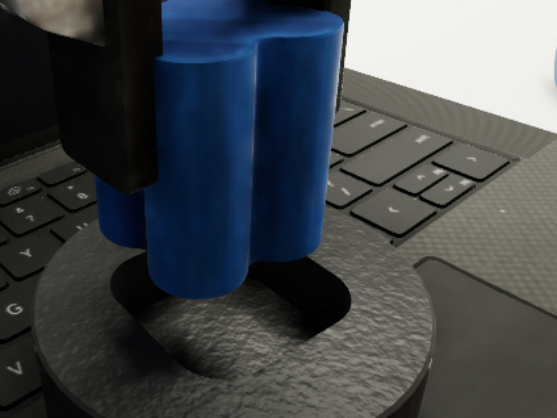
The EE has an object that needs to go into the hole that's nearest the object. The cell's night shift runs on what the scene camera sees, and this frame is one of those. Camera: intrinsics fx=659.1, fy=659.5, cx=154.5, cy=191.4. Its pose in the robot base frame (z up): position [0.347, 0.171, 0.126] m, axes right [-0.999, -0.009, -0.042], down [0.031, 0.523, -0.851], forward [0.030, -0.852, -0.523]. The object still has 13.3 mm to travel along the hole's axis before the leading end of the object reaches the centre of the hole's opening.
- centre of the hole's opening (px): (227, 287)
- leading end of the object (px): (207, 229)
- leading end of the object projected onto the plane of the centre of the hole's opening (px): (207, 283)
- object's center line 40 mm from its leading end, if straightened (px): (207, 26)
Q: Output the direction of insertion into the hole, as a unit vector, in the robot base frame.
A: [0.00, 0.00, -1.00]
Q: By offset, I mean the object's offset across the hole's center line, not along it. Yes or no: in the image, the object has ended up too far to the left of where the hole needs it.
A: Yes
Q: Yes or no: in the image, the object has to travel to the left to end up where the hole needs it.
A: No
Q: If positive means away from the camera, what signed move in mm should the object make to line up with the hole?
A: -1.3 mm
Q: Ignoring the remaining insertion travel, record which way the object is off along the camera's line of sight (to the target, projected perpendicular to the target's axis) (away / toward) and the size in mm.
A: Away, 1.3 mm
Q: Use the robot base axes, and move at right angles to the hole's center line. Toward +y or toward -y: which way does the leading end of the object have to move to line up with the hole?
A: +y
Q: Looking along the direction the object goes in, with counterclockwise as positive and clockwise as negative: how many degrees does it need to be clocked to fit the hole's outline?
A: 2°
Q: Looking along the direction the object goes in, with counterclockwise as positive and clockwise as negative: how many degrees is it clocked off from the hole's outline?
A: -2°
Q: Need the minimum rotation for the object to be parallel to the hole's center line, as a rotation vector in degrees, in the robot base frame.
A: [-1, 0, 0]
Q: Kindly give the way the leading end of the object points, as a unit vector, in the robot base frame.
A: [0.00, 0.02, -1.00]
